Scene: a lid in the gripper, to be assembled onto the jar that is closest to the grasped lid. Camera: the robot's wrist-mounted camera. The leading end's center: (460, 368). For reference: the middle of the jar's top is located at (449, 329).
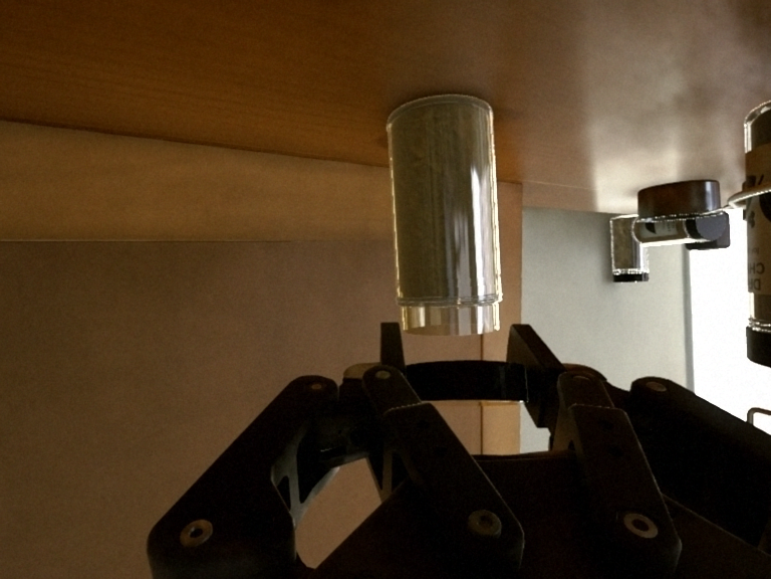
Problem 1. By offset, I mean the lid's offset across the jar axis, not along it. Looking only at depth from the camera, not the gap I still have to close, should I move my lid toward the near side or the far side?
Toward the far side.

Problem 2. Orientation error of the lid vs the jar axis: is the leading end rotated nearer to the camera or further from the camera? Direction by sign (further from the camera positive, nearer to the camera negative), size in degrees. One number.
+19

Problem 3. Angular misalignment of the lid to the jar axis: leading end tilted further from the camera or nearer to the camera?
further

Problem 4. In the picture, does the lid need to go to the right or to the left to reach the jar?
It needs to go to the left.

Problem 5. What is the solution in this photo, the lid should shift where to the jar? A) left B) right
A
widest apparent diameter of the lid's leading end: 127 px
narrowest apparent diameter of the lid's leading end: 16 px
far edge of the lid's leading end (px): (460, 375)
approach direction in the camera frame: [-0.05, -1.00, -0.03]
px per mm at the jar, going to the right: 2.4
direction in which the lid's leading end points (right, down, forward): [0.00, -0.95, 0.30]
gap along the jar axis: 0.0112 m
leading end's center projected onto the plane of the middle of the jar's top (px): (459, 337)
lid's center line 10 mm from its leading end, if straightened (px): (461, 396)
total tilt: 19°
